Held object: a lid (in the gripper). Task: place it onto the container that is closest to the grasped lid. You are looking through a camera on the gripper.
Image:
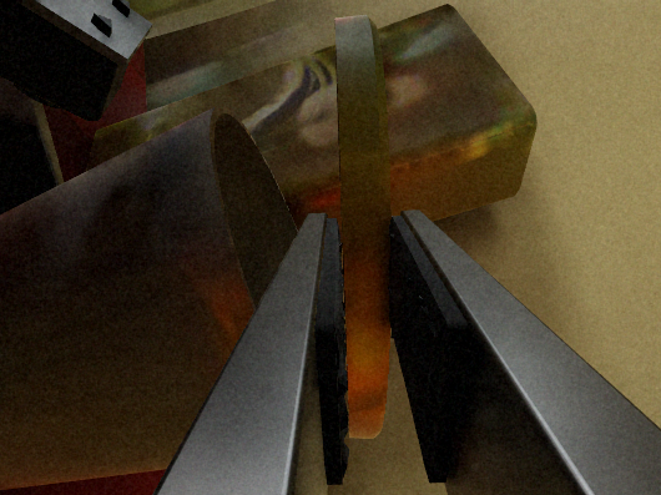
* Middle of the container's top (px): (297, 290)
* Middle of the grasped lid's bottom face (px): (342, 258)
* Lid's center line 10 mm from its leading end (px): (369, 257)
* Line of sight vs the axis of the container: 78°
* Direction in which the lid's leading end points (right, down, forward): [-1.00, 0.04, 0.00]
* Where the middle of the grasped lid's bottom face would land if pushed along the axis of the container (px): (288, 274)
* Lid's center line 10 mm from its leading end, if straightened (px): (368, 250)
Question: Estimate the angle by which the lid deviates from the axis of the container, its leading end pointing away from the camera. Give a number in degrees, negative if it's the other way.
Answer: -4
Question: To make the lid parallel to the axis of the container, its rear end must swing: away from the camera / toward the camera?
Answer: Toward
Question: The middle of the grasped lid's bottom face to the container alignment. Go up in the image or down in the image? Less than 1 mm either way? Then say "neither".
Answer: Down
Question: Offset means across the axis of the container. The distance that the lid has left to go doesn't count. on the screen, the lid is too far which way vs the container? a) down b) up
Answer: b
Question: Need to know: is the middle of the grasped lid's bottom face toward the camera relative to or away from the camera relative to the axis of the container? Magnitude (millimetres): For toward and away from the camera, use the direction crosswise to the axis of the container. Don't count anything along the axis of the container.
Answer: Hard to tell from this view: somewhere between 11.0 mm toward and 0.0 mm. I'd look again from closer, or from another side.
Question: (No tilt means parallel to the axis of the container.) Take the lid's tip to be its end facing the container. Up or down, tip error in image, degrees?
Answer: Up 15°
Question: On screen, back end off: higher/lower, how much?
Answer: Lower, 15°
